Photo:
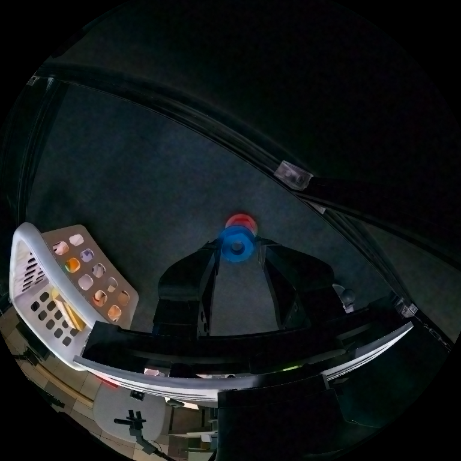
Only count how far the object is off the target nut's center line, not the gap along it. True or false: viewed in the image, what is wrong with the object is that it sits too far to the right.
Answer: False
